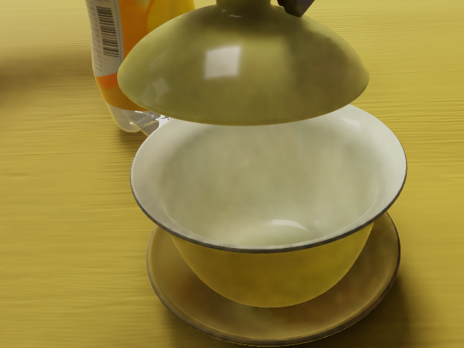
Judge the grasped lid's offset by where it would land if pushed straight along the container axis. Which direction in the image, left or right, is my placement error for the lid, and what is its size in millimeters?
Left, 5.5 mm
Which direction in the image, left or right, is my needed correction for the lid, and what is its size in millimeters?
Right, 5.5 mm
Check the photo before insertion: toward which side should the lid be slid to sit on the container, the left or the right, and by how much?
The right, 5.5 mm
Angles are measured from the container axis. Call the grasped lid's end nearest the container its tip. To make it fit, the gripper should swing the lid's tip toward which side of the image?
Right
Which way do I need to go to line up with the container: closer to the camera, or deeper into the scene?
Closer to the camera.
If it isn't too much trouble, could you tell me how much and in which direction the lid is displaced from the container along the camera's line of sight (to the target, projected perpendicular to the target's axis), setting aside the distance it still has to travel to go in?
5.3 mm away from the camera
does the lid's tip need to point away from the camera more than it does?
yes
